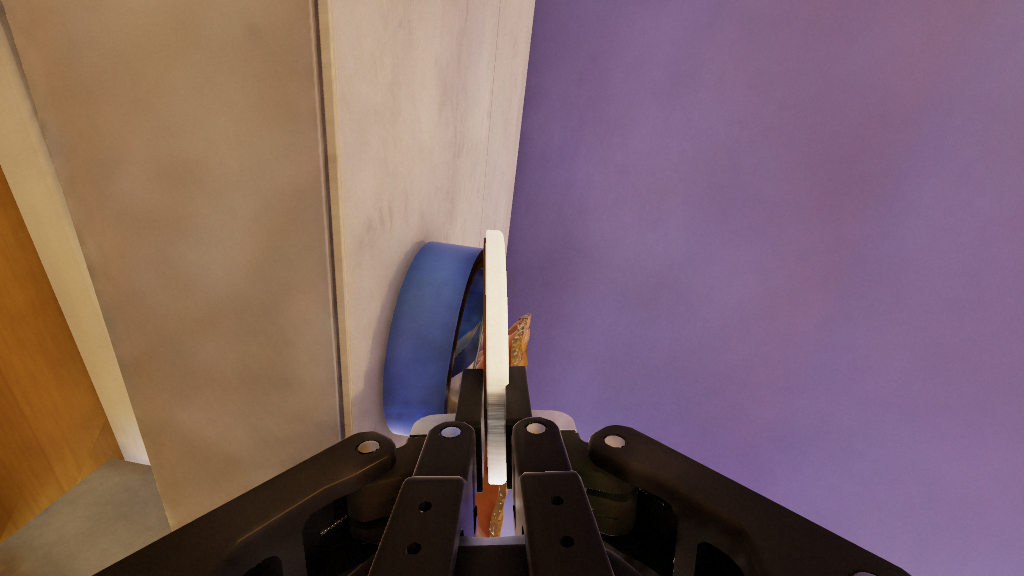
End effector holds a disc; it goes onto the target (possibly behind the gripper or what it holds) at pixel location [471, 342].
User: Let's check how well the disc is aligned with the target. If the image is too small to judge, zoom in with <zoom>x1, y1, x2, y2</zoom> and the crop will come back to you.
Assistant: <zoom>260, 0, 790, 530</zoom>
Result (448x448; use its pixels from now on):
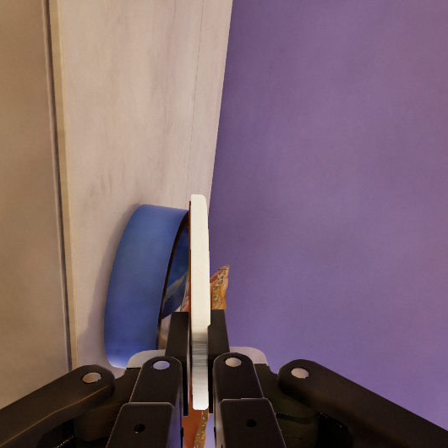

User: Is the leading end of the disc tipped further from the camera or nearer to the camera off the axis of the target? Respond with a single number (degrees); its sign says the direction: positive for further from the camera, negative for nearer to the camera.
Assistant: -6

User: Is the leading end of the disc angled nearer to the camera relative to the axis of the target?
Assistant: Yes

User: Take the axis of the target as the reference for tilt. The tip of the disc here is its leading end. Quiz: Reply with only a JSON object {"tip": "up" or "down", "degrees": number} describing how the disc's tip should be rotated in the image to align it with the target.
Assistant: {"tip": "up", "degrees": 10}

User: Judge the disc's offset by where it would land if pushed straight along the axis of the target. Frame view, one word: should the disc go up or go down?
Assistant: up

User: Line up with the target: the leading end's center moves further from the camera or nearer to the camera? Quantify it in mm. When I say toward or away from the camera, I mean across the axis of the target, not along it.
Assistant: Can't tell exactly from this view: somewhere between 14.0 mm further and 32.0 mm further. A closer look or another angle would help.
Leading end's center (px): (190, 297)
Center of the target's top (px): (178, 289)
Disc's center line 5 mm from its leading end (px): (200, 297)
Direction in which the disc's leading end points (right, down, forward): [-1.00, 0.01, -0.05]
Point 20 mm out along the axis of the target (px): (212, 295)
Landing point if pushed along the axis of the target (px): (170, 294)
